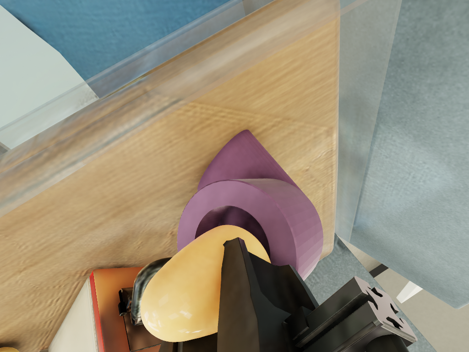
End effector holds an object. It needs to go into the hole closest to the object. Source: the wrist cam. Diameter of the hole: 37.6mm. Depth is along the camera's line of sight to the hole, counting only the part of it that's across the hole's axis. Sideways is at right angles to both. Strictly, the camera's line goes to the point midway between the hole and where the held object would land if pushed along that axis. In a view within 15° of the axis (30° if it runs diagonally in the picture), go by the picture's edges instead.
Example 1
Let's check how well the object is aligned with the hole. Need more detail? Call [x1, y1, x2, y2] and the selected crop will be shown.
[100, 112, 340, 352]
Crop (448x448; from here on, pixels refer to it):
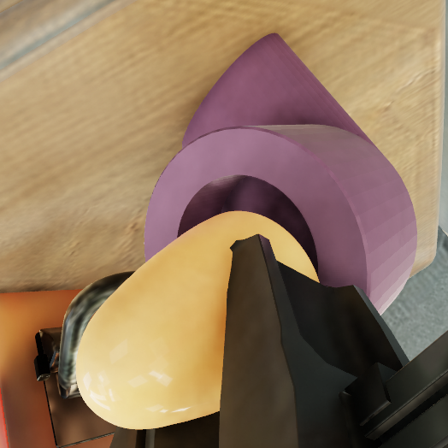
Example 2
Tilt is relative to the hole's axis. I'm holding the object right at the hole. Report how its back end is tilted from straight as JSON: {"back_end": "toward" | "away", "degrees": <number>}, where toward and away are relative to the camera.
{"back_end": "away", "degrees": 2}
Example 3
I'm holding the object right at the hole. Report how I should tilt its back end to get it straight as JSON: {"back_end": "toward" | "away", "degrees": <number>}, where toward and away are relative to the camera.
{"back_end": "toward", "degrees": 2}
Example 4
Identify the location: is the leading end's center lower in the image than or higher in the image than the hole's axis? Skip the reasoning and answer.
Lower
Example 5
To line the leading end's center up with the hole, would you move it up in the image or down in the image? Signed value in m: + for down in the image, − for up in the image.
-0.008
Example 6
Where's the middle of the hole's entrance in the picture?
(241, 257)
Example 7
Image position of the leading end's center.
(250, 292)
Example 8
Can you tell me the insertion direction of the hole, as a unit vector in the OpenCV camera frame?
[0.51, 0.00, 0.86]
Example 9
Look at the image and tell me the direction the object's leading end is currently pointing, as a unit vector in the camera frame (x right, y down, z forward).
[0.52, -0.02, 0.85]
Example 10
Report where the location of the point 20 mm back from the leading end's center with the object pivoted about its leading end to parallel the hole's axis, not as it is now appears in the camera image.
(196, 323)
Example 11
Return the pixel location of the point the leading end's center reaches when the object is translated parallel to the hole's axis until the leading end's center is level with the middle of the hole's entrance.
(254, 290)
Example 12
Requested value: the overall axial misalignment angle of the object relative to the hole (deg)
2
